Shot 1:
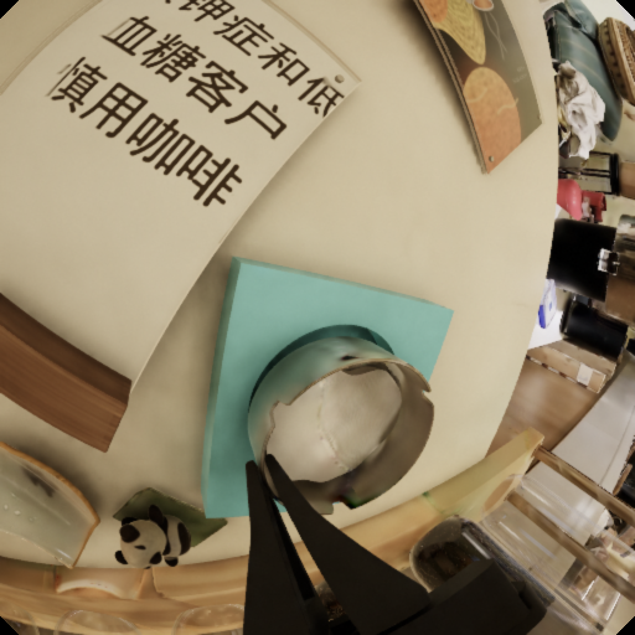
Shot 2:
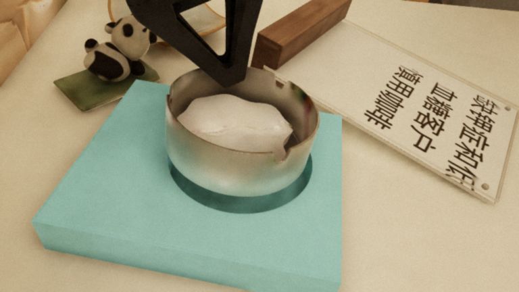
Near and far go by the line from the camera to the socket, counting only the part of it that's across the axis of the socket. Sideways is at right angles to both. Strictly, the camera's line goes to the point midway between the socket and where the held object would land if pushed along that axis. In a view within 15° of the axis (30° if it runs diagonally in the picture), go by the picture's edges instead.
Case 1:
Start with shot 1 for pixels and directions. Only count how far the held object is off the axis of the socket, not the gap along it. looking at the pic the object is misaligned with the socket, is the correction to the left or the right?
to the right
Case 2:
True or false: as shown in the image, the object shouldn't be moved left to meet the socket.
True
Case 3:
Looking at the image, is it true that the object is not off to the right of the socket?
Yes
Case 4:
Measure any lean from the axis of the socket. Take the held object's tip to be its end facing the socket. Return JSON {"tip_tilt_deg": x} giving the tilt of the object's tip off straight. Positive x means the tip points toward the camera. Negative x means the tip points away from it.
{"tip_tilt_deg": -5.5}
